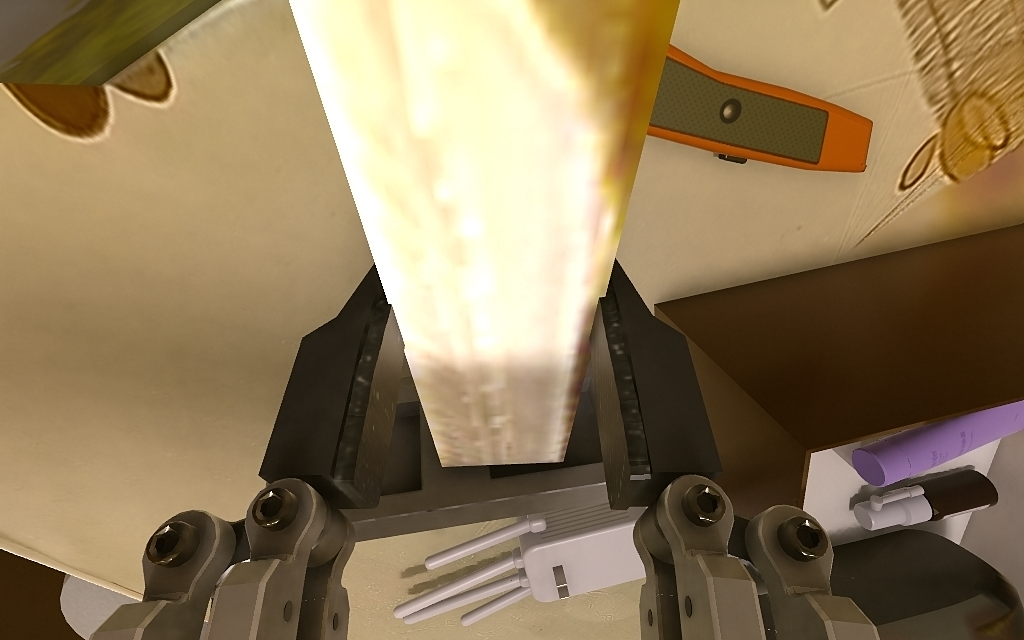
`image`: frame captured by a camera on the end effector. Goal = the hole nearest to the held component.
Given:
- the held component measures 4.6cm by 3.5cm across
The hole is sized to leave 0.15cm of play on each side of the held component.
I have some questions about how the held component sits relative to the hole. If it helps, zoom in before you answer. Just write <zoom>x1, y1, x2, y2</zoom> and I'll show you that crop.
<zoom>260, 0, 870, 610</zoom>
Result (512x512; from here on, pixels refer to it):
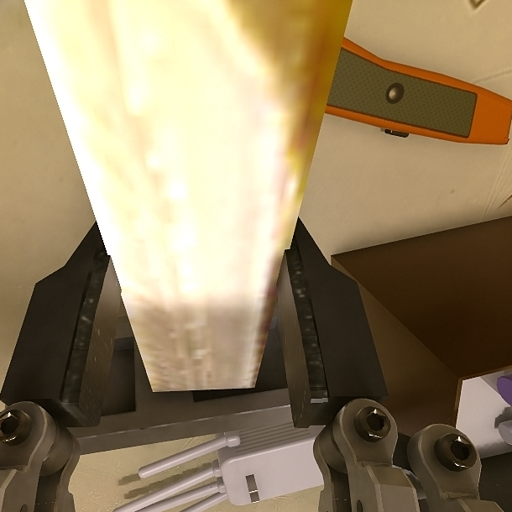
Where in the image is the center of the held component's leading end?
(202, 353)
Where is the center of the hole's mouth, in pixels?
(238, 356)
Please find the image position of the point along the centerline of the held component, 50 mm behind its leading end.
(200, 296)
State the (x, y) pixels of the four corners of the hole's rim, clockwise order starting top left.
(184, 329), (277, 316), (298, 386), (193, 402)
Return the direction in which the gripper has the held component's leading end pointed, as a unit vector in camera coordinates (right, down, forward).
[0.00, 0.61, 0.79]
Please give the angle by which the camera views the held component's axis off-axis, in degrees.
25°
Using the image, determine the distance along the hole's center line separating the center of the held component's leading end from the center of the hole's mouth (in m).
0.0038 m
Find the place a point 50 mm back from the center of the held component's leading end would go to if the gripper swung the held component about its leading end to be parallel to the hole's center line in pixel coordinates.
(198, 294)
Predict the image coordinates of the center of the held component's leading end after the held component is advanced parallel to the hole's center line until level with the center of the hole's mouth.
(203, 357)
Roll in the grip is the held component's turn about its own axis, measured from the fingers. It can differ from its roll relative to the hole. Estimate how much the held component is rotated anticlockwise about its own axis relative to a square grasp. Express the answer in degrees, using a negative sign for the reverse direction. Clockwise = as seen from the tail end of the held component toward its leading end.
2
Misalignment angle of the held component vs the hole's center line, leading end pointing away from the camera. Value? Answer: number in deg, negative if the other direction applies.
1
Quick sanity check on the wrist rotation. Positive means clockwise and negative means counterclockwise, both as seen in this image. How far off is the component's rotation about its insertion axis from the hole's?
6°
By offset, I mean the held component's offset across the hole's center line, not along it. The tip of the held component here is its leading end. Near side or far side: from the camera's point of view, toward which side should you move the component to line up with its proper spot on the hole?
Far side
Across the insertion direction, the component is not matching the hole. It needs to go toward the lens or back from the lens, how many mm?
Back from the lens, 0.9 mm.
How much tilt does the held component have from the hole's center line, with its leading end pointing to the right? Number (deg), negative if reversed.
-1
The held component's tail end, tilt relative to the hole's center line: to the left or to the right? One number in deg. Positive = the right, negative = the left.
1
